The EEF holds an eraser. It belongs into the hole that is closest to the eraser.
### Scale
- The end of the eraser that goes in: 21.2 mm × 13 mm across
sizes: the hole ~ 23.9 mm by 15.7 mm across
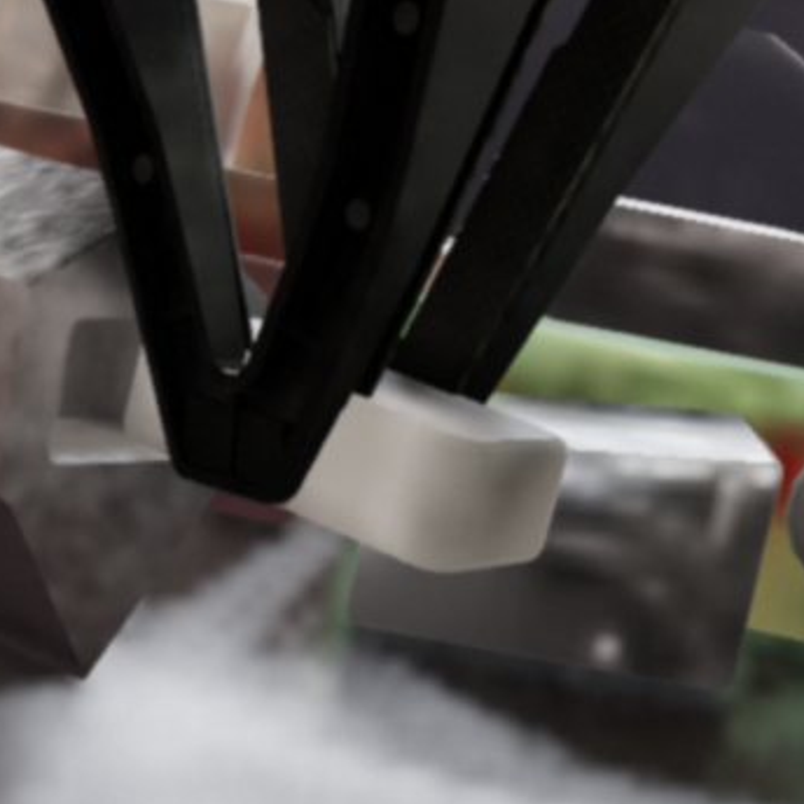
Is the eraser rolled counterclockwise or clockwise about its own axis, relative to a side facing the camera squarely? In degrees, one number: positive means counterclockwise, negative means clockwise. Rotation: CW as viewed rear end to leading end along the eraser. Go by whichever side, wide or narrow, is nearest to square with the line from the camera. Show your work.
Across its leading end, its midline runs from (172, 430) to (201, 312)
Square to the camera, that would run from (162, 429) to (210, 314)
So it's rolled about 14° counterclockwise
Final answer: +14
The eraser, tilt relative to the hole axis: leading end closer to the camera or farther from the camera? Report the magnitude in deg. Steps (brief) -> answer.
Leading end at (186, 371)
30 mm back along its center line: (412, 465)
If it were straight, that would be at (412, 447)
The difference has a component of 6.2 px farther from the camera
At about 5.71 px/mm, that's 6.2 / 5.71 = 1.1 mm
Its rear end leans asin(1.1 / 30) = 2° that way, so its leading end points closer to the camera
Final answer: closer, 2°
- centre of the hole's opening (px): (139, 391)
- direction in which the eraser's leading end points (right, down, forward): [-0.80, -0.31, 0.51]
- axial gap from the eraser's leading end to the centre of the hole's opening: 5.8 mm
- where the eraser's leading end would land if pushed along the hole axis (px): (147, 358)
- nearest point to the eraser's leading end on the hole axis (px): (179, 404)
